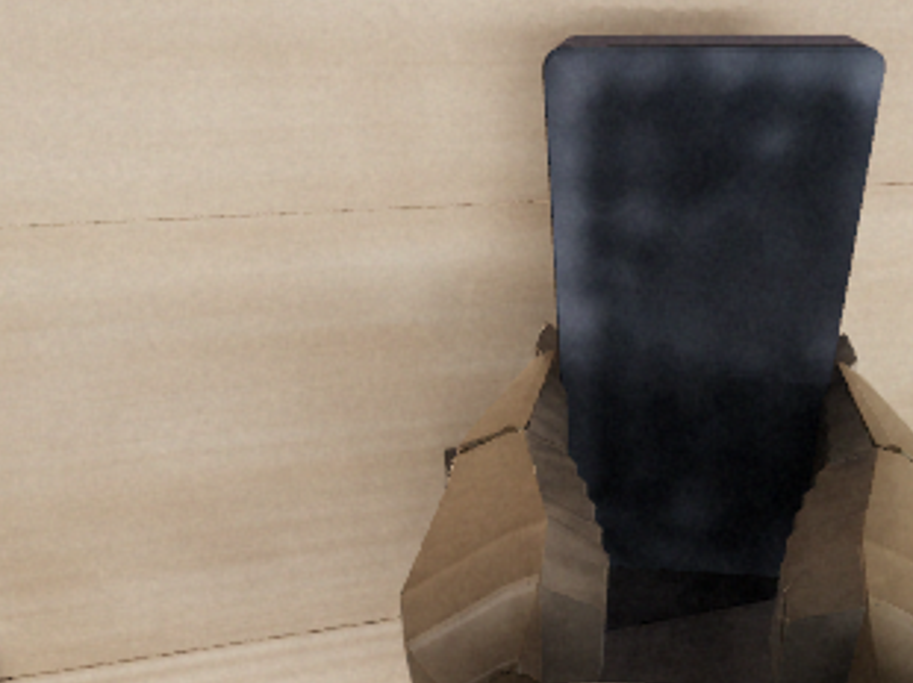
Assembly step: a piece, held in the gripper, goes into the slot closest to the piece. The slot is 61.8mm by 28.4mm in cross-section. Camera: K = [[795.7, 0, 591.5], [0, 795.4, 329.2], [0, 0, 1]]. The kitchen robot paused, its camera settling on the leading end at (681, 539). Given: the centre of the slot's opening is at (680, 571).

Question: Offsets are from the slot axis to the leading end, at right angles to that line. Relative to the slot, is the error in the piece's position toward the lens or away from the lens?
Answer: Away from the lens
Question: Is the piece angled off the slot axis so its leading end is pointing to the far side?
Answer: No
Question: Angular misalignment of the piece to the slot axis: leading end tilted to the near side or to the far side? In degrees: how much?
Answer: Near side, 5°
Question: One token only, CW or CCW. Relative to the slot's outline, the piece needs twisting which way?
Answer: CCW
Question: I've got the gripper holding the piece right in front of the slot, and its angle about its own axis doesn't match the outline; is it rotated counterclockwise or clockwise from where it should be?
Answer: It's rotated 18° clockwise from where it should be.
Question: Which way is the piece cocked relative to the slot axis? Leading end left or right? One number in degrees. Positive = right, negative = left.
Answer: 1
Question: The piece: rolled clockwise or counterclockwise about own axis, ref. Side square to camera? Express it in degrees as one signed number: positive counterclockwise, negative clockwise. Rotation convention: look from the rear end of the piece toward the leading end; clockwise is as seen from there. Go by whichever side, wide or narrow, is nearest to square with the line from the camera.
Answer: 3
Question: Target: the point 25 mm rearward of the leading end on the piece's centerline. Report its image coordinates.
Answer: (686, 463)
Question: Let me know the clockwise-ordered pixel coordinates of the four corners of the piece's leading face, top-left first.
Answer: (584, 503), (779, 513), (792, 580), (575, 567)
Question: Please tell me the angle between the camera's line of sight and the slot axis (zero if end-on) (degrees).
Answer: 43°
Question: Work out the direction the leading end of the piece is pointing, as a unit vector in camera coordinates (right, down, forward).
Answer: [0.00, 0.90, 0.43]
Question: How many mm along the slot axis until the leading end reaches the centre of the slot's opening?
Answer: 4.2 mm
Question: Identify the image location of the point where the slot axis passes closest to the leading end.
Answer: (681, 560)
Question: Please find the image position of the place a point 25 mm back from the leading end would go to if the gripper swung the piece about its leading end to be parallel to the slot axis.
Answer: (686, 468)
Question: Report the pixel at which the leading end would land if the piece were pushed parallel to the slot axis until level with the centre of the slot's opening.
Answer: (680, 550)
